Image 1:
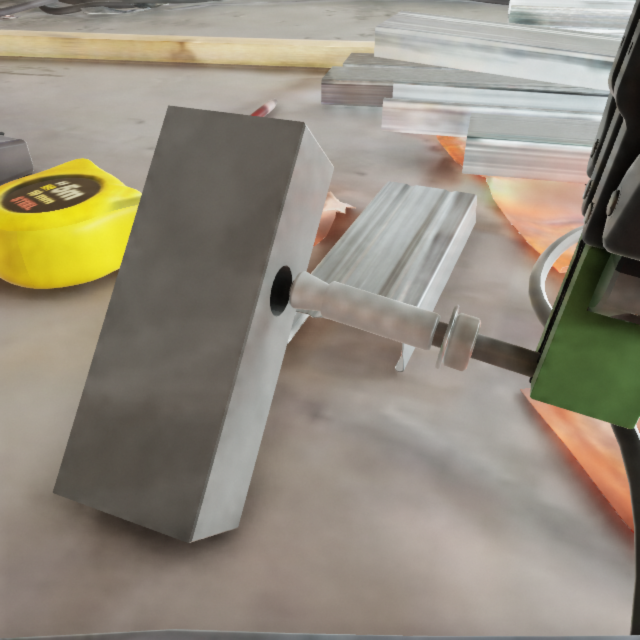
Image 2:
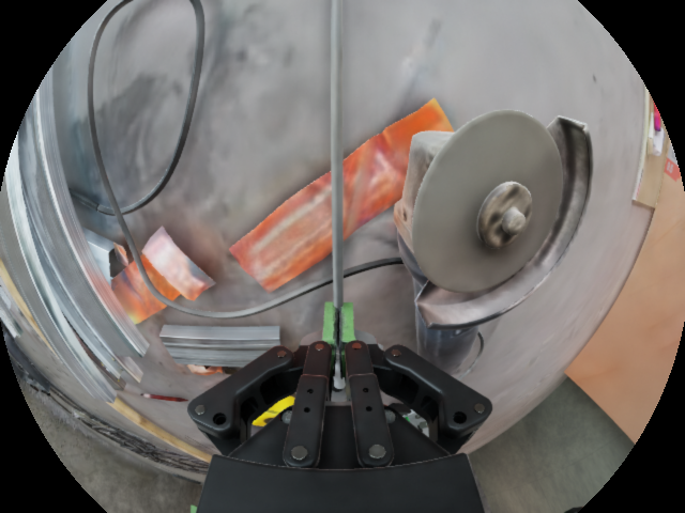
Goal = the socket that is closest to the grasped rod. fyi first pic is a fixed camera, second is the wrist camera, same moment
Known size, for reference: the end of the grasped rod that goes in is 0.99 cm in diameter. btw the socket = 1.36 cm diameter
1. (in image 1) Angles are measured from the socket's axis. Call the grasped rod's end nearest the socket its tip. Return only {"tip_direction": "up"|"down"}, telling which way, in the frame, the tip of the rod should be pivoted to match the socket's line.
{"tip_direction": "down"}

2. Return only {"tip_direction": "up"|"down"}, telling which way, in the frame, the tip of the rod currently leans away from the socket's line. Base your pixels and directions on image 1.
{"tip_direction": "up"}

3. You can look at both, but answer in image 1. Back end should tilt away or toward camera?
toward

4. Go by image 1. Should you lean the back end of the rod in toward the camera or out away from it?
toward

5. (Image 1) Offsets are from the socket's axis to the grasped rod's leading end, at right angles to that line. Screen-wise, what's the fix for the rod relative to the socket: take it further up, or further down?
Take it further down on the screen.

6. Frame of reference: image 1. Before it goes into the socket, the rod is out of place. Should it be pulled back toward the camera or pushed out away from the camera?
Pushed out
